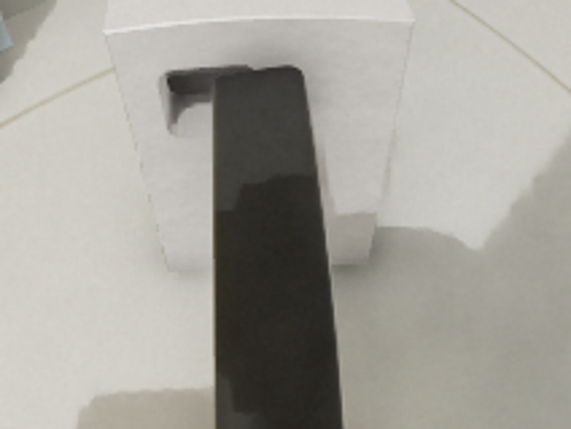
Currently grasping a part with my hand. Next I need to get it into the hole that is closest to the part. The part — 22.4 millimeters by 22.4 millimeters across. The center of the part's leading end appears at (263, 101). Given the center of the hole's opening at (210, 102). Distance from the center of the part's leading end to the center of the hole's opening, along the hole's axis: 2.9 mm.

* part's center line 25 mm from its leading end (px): (268, 164)
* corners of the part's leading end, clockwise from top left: (208, 76), (301, 62), (313, 126), (229, 137)
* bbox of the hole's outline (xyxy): [154, 64, 260, 139]
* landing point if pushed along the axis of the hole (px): (262, 94)
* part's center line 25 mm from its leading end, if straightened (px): (270, 165)

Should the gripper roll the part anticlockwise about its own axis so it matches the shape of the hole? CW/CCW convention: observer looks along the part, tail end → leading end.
no

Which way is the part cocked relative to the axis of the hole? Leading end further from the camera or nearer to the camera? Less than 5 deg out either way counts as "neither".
neither

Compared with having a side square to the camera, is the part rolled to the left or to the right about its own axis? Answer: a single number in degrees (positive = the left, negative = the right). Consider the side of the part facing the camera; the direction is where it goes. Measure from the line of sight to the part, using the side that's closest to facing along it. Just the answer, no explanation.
7

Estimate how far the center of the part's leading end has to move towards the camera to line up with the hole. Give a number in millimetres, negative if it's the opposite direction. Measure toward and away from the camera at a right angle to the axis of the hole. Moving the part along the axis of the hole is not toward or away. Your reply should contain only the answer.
-2.0
